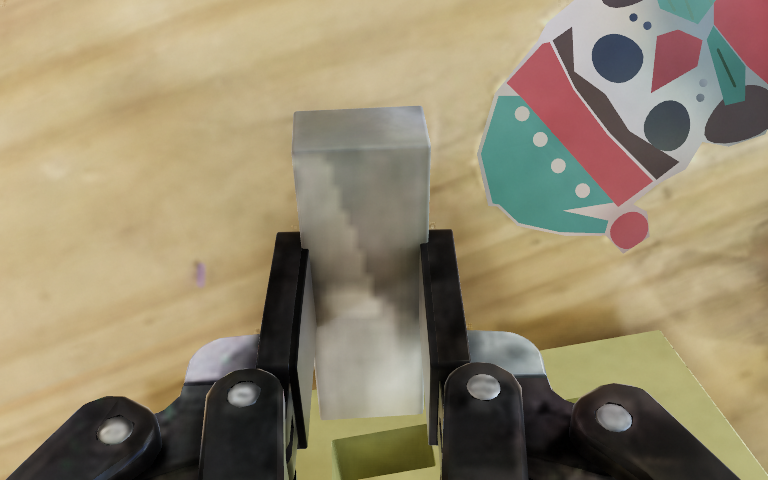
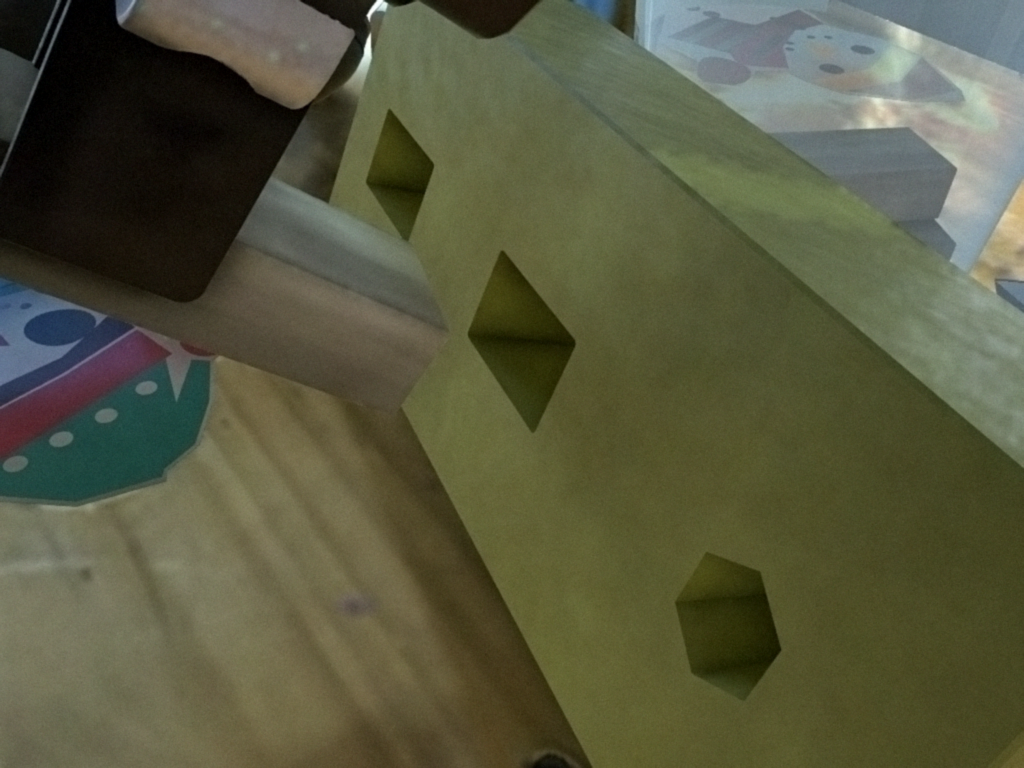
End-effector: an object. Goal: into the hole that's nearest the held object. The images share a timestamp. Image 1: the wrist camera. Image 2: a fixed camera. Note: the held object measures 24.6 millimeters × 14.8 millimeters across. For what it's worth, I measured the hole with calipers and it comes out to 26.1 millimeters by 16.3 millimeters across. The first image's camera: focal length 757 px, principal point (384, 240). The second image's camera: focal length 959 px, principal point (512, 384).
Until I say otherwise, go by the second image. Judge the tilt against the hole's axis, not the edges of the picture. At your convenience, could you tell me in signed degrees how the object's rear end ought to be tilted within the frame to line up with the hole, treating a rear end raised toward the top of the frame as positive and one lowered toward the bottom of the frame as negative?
-15°
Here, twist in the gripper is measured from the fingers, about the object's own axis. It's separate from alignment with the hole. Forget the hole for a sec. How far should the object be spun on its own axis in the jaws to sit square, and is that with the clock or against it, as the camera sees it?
3 degrees with the clock
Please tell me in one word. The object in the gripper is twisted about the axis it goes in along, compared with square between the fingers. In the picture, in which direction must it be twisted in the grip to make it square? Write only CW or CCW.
CW
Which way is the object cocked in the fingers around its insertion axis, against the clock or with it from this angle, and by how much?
Against the clock, 3°
